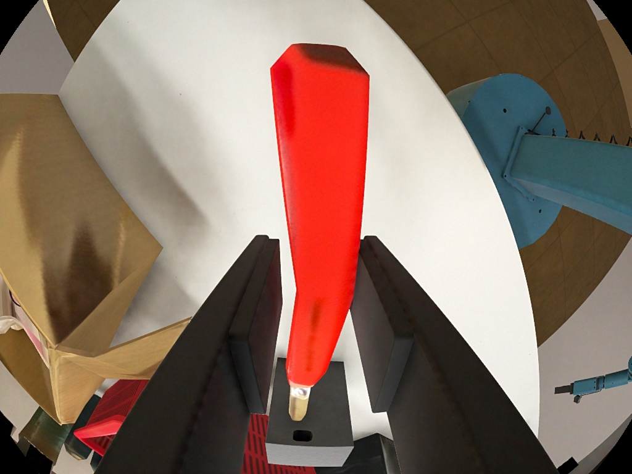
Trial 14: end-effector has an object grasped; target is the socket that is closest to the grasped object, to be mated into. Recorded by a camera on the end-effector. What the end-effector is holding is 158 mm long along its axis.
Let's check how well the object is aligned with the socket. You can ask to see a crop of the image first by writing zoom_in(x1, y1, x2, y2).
zoom_in(240, 374, 340, 474)
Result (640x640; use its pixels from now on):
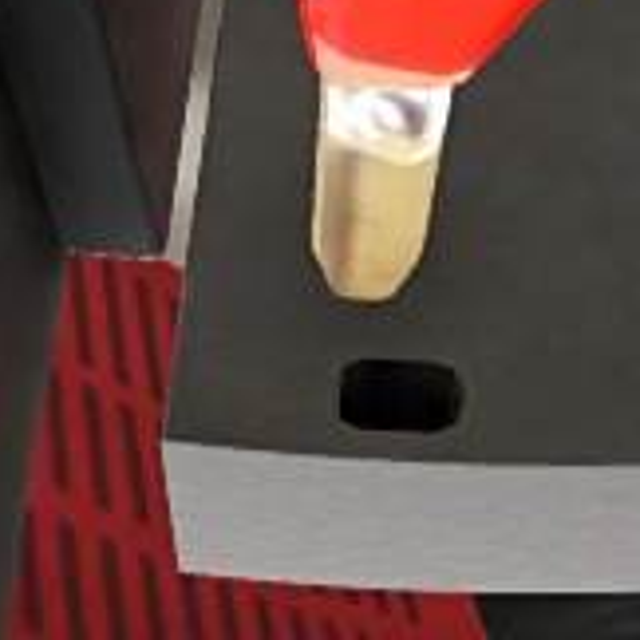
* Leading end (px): [362, 280]
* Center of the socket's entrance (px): [398, 395]
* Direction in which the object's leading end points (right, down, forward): [-0.08, 0.90, 0.42]
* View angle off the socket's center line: 25°
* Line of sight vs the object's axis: 24°

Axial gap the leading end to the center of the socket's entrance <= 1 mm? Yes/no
No
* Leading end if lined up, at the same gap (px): [410, 321]
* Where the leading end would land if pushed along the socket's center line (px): [355, 357]
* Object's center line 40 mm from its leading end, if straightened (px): [389, 20]

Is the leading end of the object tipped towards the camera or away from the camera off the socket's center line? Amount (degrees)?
Away, 5°

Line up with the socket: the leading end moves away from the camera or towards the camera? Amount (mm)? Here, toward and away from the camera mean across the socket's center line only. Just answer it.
Towards, 4 mm

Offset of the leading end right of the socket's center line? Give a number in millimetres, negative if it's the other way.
-4
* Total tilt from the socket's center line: 5°
